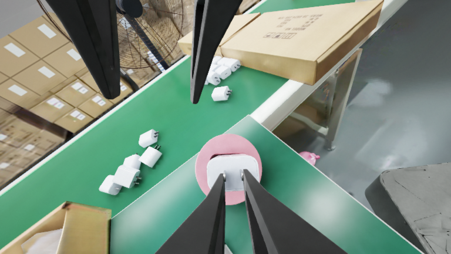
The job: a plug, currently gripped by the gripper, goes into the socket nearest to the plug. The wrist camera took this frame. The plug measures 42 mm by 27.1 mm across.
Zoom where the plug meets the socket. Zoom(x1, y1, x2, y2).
zoom(200, 120, 310, 230)
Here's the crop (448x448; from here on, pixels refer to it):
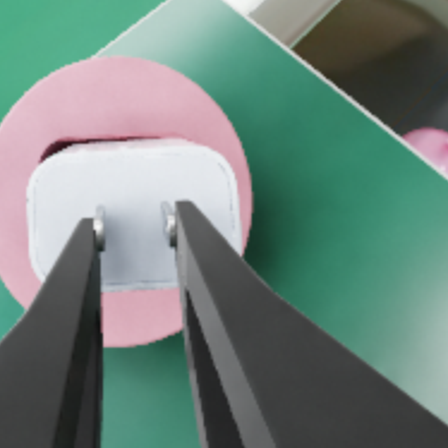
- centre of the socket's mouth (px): [123, 192]
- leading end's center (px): [129, 192]
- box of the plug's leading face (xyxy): [51, 138, 210, 247]
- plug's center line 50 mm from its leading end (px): [134, 226]
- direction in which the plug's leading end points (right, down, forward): [0.03, 0.14, 0.99]

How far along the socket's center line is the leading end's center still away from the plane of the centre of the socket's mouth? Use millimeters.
Can't tell exactly from nearly end-on: probably 0 to 18 mm. A look from the side would help.
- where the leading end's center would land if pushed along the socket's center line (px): [123, 192]
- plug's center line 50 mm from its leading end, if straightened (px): [199, 194]

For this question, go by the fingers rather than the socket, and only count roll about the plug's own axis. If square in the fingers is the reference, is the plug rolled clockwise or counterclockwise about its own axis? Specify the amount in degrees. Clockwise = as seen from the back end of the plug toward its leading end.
counterclockwise, 1°

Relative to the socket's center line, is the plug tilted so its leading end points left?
no

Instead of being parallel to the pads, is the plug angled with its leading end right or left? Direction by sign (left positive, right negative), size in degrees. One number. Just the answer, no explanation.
0

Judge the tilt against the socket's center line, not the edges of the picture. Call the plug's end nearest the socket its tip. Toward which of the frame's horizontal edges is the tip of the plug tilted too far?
Toward the top edge
